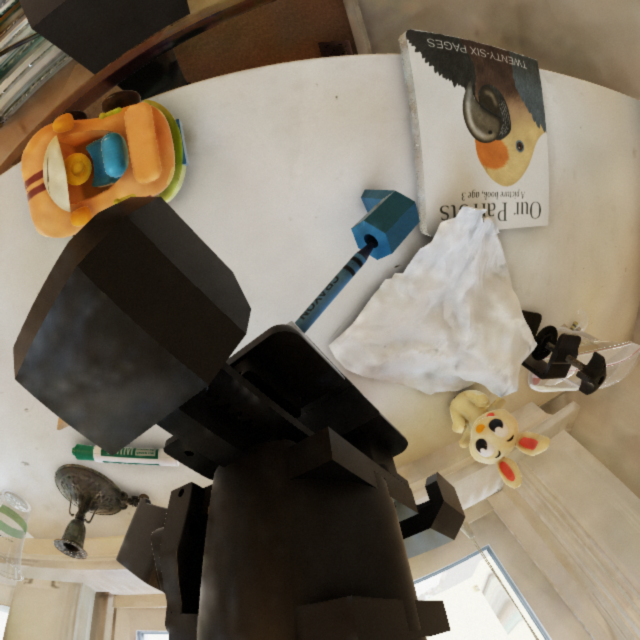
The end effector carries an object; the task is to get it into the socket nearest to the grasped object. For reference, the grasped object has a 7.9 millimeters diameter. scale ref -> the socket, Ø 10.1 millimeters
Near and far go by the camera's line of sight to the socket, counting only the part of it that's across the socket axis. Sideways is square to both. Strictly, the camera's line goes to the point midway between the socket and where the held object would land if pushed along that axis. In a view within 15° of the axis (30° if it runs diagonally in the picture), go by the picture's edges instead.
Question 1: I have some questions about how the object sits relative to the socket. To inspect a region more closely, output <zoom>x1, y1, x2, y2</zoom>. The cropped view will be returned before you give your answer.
<zoom>310, 190, 410, 290</zoom>
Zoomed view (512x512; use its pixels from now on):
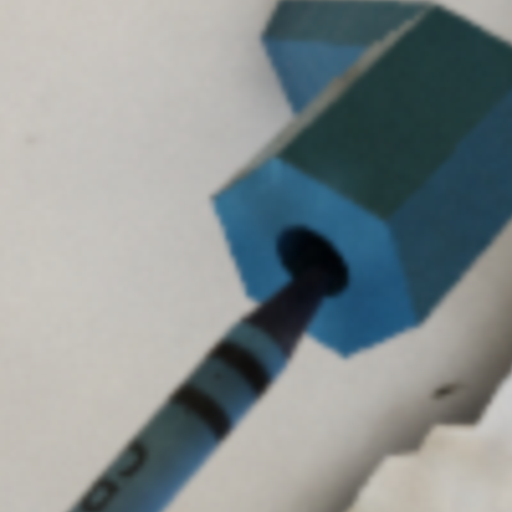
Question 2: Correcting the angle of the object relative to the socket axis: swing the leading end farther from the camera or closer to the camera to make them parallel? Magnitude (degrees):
9° farther
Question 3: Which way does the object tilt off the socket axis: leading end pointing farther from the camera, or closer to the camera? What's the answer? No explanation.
closer
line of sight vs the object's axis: 61°
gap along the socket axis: 0.4 mm
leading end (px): (321, 275)
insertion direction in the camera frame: [0.62, -0.69, 0.37]
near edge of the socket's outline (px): (330, 242)
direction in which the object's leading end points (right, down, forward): [0.63, -0.74, 0.23]
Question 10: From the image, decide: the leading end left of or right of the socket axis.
right
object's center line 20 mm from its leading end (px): (219, 392)
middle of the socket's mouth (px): (312, 261)
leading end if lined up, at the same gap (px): (310, 263)
